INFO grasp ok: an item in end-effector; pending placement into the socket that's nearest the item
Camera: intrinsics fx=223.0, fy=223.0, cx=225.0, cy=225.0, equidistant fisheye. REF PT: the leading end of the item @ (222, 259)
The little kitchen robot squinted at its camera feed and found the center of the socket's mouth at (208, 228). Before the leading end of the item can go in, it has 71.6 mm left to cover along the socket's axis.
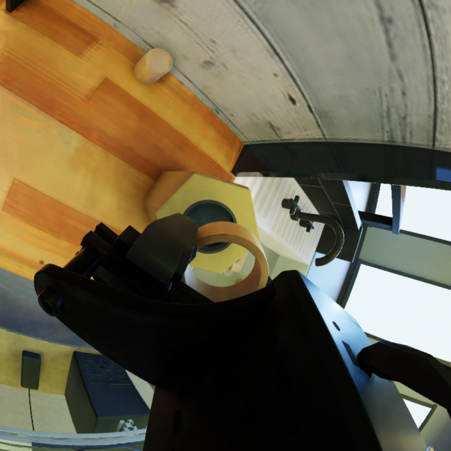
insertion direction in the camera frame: [-0.04, -0.34, 0.94]
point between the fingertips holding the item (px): (219, 262)
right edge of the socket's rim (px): (234, 228)
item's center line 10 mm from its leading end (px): (222, 270)

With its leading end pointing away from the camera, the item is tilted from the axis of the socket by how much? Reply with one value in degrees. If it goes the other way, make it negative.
0
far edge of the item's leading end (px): (220, 292)

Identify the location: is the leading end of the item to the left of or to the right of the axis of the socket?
right

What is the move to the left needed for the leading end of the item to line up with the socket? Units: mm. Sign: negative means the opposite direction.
+9
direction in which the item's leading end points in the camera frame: [-0.03, -0.35, 0.94]

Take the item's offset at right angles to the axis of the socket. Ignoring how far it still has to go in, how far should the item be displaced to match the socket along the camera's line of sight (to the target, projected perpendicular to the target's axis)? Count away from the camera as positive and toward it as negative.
+11 mm

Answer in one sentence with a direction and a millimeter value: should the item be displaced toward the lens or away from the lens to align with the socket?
It should be displaced 11 mm away from the lens.
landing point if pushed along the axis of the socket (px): (219, 215)
